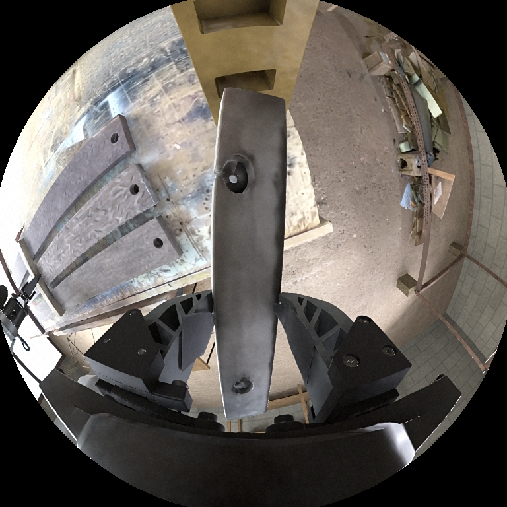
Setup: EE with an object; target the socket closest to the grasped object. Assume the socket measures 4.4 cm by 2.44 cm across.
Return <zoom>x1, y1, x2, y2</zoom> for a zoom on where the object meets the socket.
<zoom>190, 10, 500, 320</zoom>
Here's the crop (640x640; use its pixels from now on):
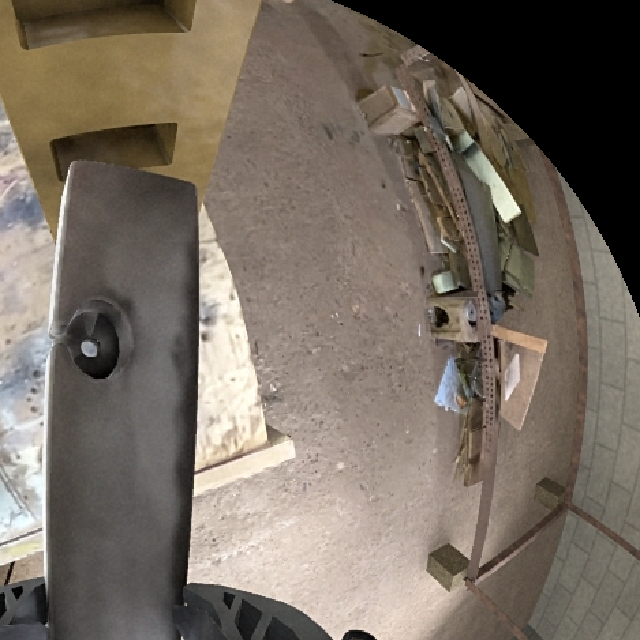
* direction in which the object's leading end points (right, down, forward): [0.02, -0.98, -0.18]

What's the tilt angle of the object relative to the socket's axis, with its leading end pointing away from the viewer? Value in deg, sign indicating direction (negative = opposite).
-1.5

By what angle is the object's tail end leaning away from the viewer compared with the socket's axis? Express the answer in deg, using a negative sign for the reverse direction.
1.5

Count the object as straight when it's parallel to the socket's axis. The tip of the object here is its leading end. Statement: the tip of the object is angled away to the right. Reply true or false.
true

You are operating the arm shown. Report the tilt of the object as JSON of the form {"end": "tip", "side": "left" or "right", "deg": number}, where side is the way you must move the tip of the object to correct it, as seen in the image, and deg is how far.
{"end": "tip", "side": "left", "deg": 14.0}
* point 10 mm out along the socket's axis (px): (120, 167)

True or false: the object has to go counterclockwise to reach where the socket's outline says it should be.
True.

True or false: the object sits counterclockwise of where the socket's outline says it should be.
False.

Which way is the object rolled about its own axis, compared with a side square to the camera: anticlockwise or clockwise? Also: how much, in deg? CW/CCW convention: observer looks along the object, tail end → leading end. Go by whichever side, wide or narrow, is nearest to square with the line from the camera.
clockwise, 14.1 degrees
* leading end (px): (126, 183)
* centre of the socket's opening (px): (114, 151)

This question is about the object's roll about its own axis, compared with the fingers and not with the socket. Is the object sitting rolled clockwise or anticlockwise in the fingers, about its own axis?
clockwise
